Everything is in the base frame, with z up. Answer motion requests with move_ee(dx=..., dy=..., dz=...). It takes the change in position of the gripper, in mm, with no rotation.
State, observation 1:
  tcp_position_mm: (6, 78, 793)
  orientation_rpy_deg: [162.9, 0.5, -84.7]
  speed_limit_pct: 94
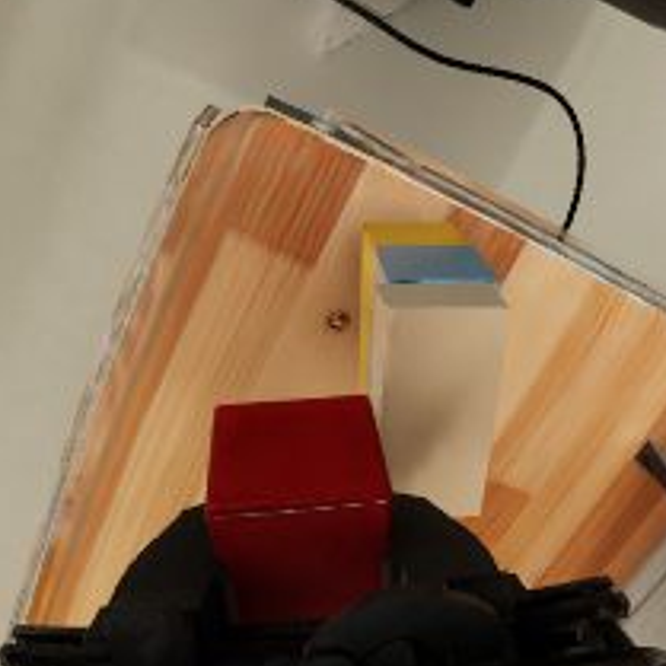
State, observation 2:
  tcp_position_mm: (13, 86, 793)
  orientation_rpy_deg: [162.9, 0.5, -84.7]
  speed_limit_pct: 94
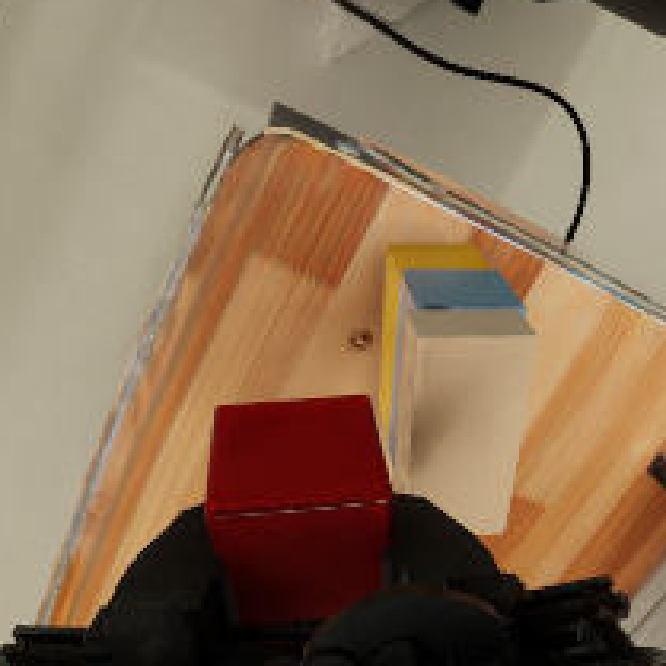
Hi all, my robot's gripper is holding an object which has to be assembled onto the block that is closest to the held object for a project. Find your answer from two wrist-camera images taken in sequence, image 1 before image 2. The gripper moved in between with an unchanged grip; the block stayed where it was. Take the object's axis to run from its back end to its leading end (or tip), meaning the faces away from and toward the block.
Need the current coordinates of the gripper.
(13, 86, 793)
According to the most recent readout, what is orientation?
[162.9, 0.5, -84.7]
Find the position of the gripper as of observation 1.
(6, 78, 793)
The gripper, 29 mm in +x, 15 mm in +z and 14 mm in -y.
move_ee(dx=29, dy=-14, dz=15)
